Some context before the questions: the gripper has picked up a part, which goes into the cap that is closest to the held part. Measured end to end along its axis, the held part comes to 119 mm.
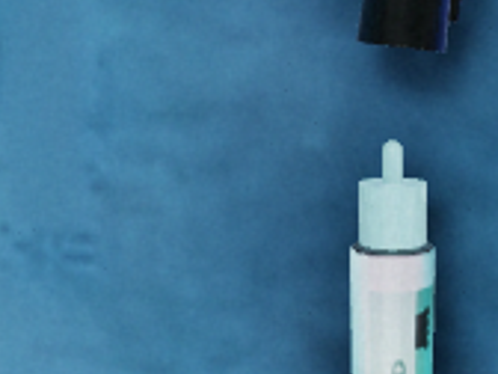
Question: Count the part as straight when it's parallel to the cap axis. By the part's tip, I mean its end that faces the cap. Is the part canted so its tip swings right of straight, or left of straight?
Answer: Left

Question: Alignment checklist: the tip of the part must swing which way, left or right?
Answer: right
